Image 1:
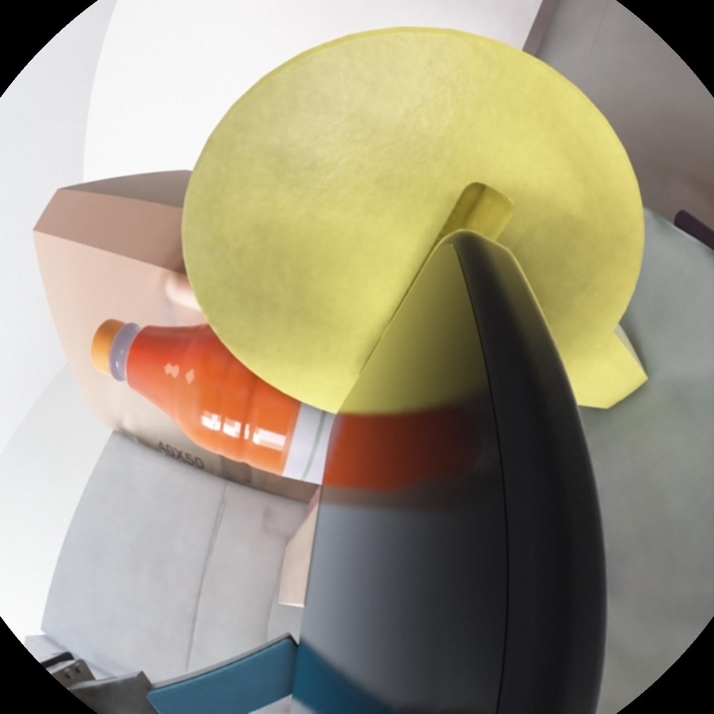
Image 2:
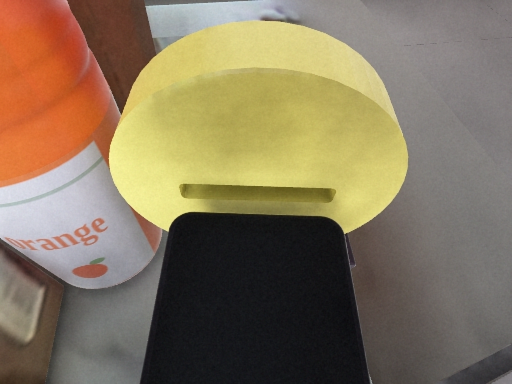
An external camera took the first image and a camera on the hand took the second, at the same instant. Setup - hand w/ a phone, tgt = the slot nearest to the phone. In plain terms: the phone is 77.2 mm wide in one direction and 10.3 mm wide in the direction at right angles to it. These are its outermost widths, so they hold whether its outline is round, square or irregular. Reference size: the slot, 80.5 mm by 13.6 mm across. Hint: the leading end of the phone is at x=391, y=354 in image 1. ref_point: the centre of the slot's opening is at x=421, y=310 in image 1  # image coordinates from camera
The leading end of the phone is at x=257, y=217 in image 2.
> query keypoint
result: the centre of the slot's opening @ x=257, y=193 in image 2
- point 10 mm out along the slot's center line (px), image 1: x=422, y=335
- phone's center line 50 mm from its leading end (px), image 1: x=376, y=584
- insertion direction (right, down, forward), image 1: [0.10, -0.77, 0.63]
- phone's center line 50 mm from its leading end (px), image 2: x=256, y=334
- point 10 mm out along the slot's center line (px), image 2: x=257, y=210
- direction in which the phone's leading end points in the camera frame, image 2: [0.01, -0.82, 0.57]
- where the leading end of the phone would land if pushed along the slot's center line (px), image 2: x=257, y=183
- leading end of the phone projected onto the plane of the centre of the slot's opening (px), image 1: x=392, y=302
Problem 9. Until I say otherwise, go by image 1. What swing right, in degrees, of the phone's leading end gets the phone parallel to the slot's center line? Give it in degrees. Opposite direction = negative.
0
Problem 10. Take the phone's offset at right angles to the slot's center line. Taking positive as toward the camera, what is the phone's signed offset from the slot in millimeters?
+3.3 mm
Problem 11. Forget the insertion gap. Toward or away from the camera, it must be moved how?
Away from the camera
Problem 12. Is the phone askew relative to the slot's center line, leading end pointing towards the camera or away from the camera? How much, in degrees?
0°
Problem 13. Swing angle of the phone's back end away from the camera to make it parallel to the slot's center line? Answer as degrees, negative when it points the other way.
0
